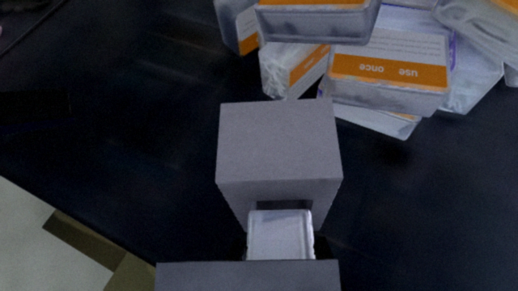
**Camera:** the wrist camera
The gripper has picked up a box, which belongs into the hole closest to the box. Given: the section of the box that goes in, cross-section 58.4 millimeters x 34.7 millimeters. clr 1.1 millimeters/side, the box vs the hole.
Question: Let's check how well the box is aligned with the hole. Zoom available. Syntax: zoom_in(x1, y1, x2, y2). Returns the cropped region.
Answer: zoom_in(230, 171, 350, 291)
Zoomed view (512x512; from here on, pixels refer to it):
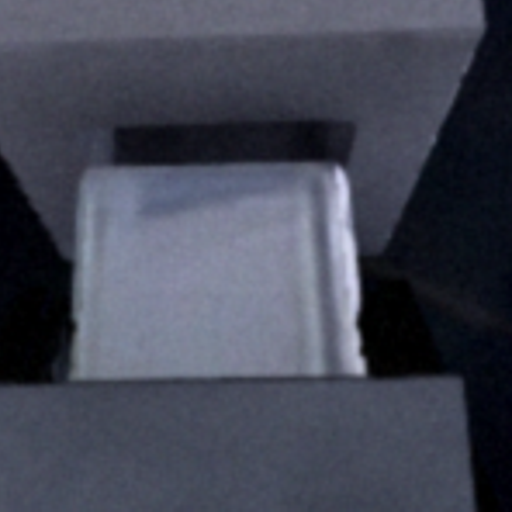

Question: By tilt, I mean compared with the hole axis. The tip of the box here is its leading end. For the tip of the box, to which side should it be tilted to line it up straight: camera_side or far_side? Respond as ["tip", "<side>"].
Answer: ["tip", "camera_side"]

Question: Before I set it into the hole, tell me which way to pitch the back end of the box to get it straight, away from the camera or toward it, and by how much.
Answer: Away from the camera by 13.4°

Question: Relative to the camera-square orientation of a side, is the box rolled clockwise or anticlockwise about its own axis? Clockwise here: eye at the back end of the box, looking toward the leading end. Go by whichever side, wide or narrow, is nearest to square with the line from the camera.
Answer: anticlockwise

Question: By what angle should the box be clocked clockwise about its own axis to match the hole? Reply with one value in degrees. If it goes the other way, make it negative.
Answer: +1.7

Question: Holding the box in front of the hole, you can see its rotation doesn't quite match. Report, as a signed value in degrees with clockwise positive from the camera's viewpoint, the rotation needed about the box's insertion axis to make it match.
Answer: +1.7 degrees

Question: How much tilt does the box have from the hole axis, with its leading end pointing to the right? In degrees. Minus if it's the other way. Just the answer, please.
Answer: +0.4
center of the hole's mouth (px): [218, 184]
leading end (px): [220, 247]
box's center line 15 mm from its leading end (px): [223, 350]
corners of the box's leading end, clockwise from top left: [83, 159], [338, 150], [332, 319], [127, 324]
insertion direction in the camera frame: [0.00, -0.88, 0.47]
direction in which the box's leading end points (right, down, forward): [0.02, -0.75, 0.66]
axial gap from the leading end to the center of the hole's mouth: 9.8 mm
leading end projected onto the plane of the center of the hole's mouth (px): [218, 180]
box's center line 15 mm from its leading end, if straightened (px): [224, 357]
